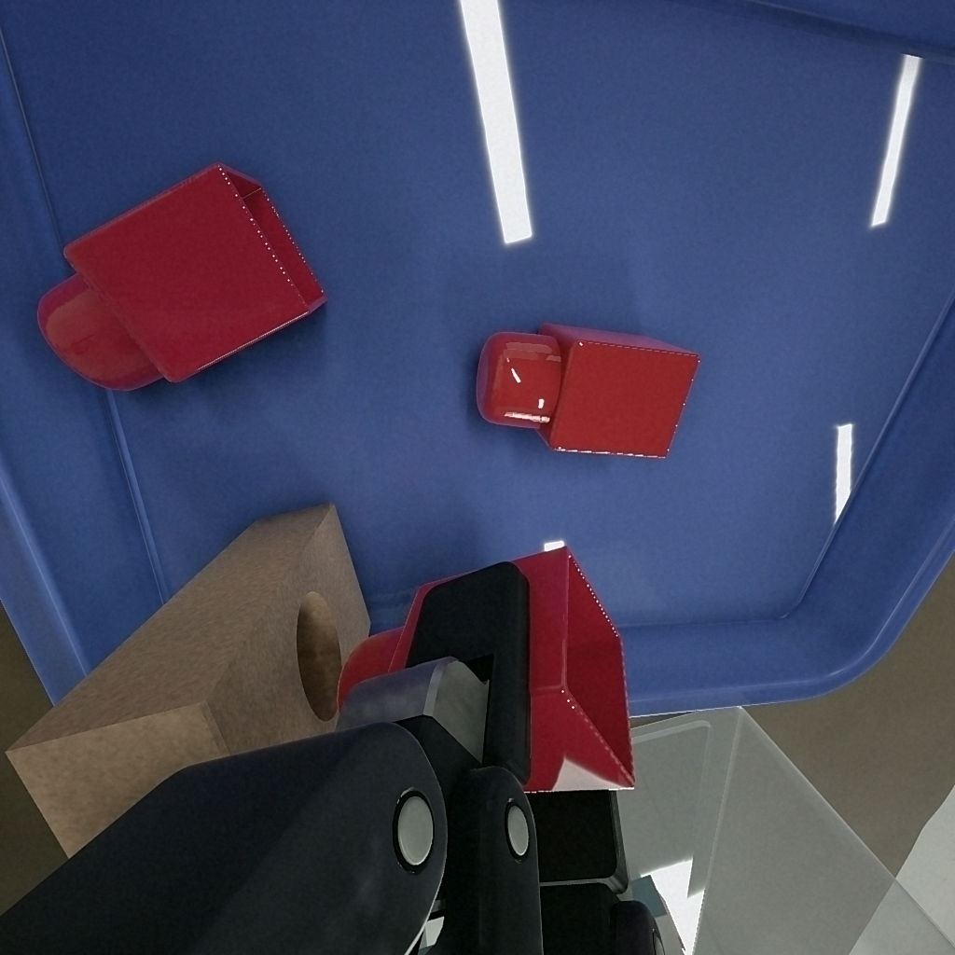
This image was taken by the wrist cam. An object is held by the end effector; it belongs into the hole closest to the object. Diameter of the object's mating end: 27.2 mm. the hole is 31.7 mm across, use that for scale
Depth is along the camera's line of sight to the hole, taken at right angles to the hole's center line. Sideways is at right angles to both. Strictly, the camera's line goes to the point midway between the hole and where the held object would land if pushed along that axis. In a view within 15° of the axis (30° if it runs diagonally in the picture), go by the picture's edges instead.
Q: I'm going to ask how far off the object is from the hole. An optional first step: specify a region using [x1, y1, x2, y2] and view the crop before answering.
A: [230, 395, 790, 955]
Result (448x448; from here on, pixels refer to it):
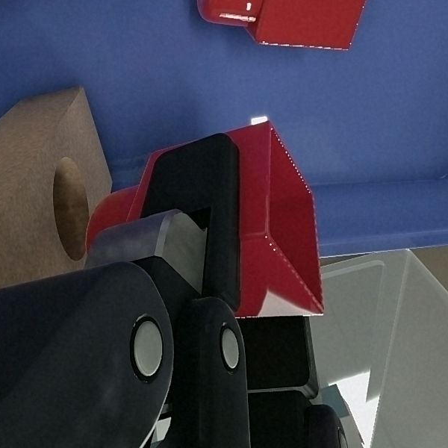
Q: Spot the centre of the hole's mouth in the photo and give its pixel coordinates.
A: (73, 206)
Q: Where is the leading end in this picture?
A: (111, 239)
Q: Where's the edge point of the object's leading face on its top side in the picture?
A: (106, 198)
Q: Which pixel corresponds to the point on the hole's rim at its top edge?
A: (67, 157)
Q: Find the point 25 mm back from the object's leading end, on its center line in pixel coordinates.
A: (181, 228)
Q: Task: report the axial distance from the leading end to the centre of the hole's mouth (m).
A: 0.0120
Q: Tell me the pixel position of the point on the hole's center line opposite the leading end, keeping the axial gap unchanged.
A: (109, 197)
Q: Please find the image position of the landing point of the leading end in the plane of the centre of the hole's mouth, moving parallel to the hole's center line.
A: (71, 250)
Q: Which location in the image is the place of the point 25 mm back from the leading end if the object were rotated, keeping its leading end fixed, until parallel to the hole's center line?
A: (193, 218)
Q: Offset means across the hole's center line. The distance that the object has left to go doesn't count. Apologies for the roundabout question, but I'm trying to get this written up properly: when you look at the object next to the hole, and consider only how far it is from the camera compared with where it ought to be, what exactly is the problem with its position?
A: It's too close to the camera
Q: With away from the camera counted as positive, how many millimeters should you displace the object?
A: 5.5 mm
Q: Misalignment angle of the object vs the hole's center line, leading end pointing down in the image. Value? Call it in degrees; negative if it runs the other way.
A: -2
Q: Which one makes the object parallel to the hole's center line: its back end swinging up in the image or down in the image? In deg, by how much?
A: 2 degrees up
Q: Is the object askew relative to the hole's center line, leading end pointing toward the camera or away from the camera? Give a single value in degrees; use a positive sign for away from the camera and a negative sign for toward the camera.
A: 29
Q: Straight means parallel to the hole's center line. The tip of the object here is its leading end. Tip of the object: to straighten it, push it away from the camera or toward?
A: Toward
